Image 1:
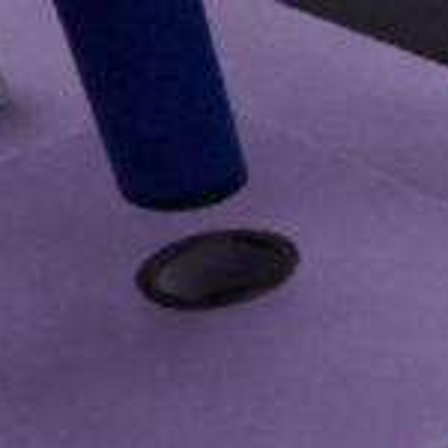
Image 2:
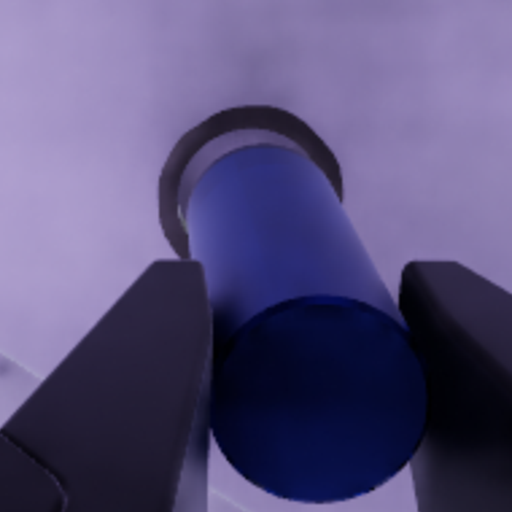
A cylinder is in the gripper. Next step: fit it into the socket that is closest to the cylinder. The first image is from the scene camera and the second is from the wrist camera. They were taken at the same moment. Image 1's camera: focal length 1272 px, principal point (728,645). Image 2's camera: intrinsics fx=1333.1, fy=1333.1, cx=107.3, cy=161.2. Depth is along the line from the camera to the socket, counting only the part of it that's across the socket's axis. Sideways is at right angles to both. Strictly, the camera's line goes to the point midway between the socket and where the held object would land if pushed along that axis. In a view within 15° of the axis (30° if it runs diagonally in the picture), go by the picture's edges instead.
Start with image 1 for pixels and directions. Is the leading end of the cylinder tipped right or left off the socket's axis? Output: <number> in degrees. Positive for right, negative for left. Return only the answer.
-1
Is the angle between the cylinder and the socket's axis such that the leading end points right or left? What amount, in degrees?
1° left
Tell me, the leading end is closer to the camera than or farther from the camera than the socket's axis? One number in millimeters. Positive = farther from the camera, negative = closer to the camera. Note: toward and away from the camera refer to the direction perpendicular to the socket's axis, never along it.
-1.4
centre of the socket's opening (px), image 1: (218,266)
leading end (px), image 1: (185,184)
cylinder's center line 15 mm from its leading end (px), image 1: (149,67)
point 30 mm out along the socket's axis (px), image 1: (146,42)
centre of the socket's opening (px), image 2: (250,199)
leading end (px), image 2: (261,215)
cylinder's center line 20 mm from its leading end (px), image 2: (279,272)
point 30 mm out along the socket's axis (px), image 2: (278,280)
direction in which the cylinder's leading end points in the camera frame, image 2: [0.03, -0.23, 0.97]
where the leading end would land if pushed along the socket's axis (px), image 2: (250,186)
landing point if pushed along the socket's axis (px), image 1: (214,272)
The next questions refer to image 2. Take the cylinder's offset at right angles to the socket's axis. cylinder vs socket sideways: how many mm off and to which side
0.6 mm, right
